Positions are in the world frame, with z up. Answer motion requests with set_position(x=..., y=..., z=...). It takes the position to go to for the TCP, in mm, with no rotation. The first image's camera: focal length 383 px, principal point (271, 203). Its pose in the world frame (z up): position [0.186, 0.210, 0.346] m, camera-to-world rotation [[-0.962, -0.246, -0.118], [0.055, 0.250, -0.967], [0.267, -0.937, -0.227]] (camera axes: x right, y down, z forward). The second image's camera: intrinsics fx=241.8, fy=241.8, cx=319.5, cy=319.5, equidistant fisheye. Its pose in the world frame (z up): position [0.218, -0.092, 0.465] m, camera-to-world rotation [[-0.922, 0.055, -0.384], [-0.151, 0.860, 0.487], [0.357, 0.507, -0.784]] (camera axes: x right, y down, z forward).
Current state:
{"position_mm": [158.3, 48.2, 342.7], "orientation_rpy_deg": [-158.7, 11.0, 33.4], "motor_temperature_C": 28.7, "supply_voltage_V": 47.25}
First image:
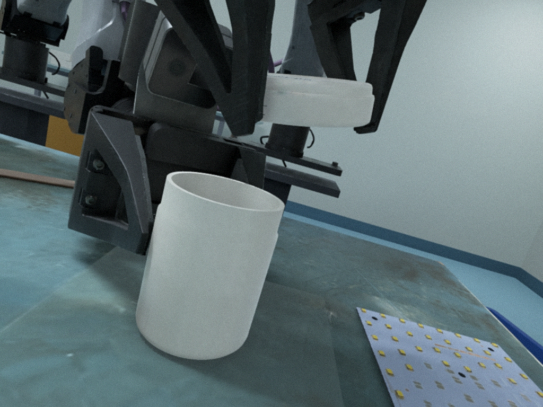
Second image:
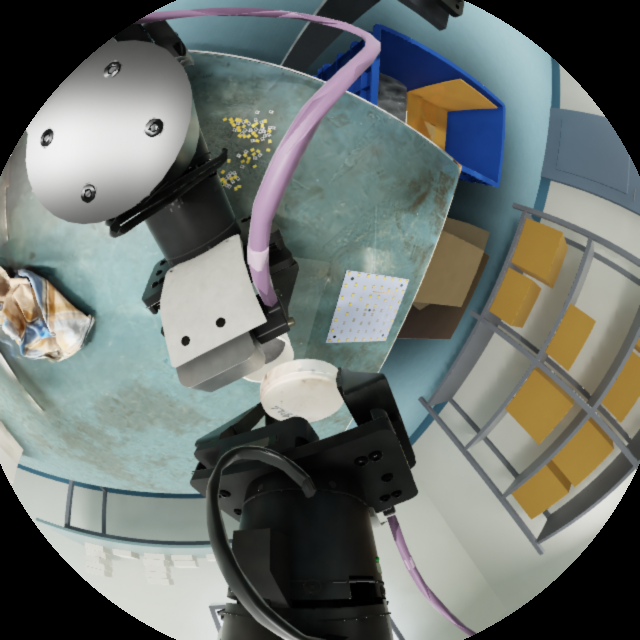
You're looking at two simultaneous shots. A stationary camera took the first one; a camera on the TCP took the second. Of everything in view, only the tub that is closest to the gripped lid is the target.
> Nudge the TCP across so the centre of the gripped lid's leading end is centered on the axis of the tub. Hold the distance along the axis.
set_position(x=179.6, y=52.1, z=342.7)
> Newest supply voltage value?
47.25 V
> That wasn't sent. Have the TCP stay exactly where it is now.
set_position(x=158.3, y=48.2, z=342.7)
